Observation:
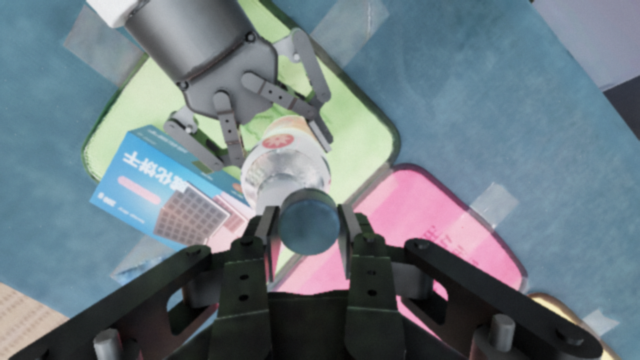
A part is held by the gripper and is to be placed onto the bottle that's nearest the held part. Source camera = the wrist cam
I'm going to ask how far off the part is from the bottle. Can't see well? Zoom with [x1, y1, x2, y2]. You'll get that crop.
[200, 120, 390, 310]
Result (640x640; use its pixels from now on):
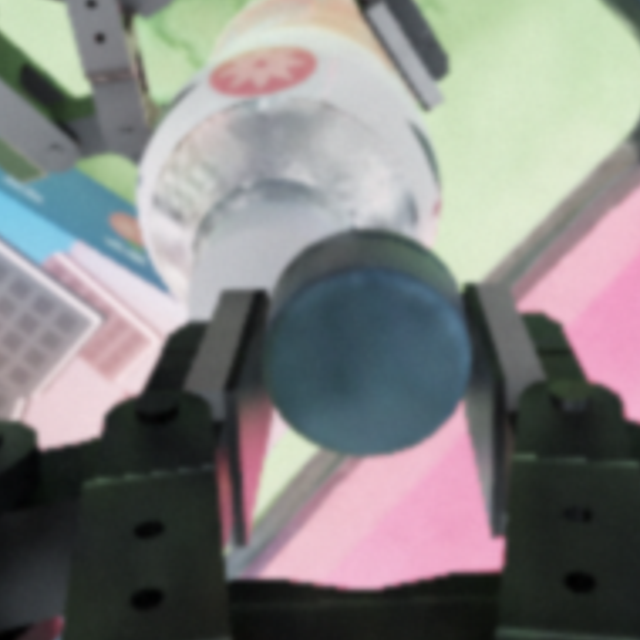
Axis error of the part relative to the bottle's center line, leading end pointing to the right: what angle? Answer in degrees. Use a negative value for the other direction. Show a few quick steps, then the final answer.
Leading end at (366, 320)
10 mm back along its center line: (366, 346)
If it were straight, that would be at (367, 346)
The difference has a component of 0.4 px to the left
At about 6.58 px/mm, that's 0.4 / 6.58 = 0.1 mm
Its tail end leans asin(0.1 / 10) = 1° that way, so its leading end points to the right
So: 1
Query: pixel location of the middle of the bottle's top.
(268, 304)
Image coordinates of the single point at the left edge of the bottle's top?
(186, 297)
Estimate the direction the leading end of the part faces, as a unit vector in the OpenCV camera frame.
[-0.04, -0.29, 0.95]
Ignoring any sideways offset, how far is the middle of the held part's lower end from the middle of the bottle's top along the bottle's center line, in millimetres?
5.1 mm
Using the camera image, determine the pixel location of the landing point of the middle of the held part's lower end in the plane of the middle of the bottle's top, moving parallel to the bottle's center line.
(366, 307)
